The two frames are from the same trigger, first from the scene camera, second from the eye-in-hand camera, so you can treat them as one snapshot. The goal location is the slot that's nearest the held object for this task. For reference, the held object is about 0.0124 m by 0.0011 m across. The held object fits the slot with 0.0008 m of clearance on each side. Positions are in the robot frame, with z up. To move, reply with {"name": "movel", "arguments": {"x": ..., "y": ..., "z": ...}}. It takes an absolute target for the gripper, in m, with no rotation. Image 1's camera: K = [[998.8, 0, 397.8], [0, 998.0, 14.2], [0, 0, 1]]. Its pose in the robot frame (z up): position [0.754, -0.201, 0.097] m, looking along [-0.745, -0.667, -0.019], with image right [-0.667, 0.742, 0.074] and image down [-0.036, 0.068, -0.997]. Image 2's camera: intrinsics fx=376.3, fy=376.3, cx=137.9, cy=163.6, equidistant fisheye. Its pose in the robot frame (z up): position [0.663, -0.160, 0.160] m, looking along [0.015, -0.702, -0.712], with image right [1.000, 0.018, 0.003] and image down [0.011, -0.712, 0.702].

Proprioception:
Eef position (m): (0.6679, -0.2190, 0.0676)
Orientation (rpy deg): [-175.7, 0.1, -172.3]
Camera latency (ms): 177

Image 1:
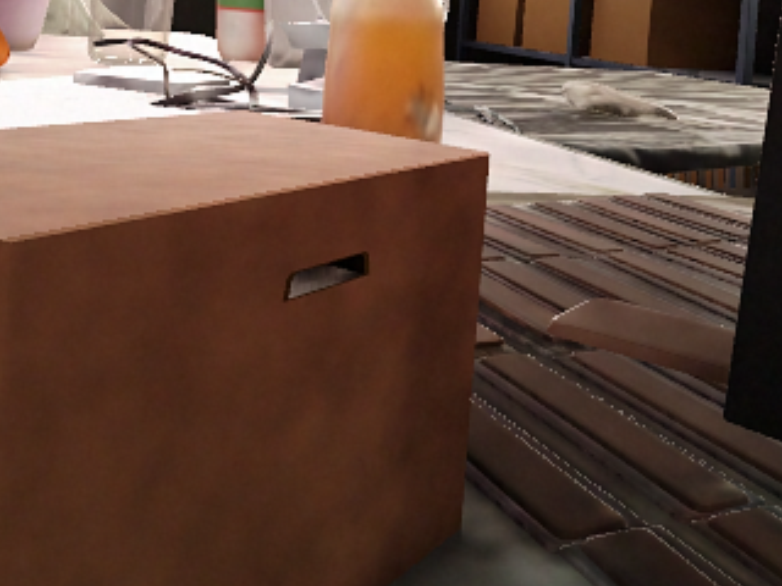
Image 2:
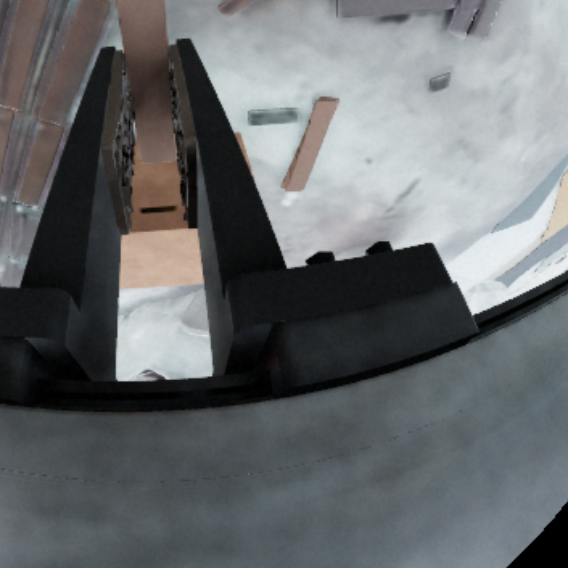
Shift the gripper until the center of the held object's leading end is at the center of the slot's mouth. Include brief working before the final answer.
Now at (0.6679, -0.2190, 0.0676)
Move by (0.0016, -0.0304, -0.0037)
x: 0.6679 + 0.0016 = 0.6695
y: -0.2190 - 0.0304 = -0.2494
z: 0.0676 - 0.0037 = 0.0639
Final answer: {"name": "movel", "arguments": {"x": 0.6695, "y": -0.2494, "z": 0.0639}}

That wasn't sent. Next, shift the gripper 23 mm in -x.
{"name": "movel", "arguments": {"x": 0.6449, "y": -0.2190, "z": 0.0676}}
